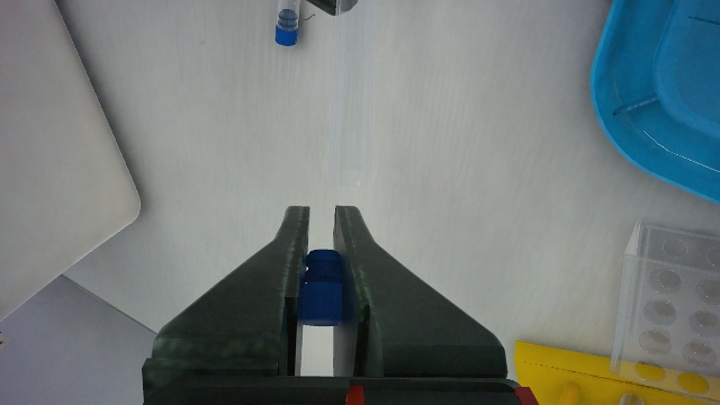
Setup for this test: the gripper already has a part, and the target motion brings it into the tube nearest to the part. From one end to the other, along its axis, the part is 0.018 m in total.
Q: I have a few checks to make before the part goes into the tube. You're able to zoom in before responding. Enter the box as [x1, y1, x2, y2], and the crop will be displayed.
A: [190, 90, 430, 330]
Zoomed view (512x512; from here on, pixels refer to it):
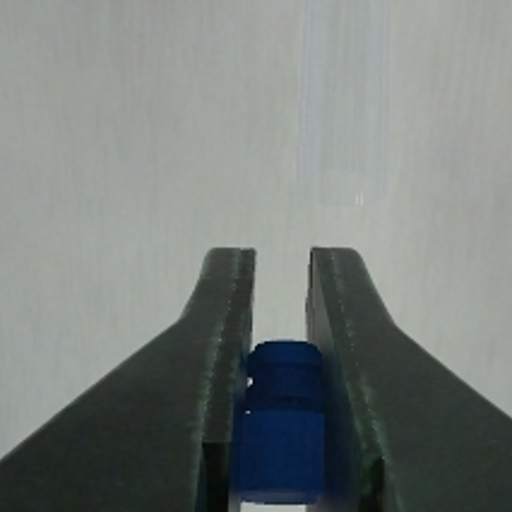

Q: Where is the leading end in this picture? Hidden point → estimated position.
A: x=286, y=348

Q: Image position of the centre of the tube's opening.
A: x=341, y=188

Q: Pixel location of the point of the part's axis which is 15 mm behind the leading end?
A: x=284, y=473

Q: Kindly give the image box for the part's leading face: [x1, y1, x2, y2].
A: [244, 336, 328, 358]

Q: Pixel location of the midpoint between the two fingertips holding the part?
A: x=283, y=350

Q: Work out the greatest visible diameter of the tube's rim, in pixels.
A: 83 px

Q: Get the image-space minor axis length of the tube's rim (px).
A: 33 px

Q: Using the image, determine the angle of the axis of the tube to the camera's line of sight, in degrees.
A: 66.2 degrees

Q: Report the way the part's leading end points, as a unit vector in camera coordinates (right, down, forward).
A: [0.00, -0.94, 0.34]

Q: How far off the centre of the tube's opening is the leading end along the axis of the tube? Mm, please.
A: 20.0 mm

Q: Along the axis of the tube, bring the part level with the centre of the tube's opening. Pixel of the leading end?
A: x=294, y=195

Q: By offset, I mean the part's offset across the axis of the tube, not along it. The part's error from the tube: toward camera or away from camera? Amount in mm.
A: Away from camera, 2.9 mm.

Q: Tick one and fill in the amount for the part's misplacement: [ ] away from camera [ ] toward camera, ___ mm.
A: Away from camera, 2.9 mm

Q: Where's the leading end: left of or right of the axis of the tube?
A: left

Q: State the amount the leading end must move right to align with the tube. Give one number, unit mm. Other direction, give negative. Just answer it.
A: 5.8

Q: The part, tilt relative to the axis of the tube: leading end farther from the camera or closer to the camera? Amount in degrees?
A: closer, 1.7 degrees

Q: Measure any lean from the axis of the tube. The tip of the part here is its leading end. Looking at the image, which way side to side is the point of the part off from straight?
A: Left
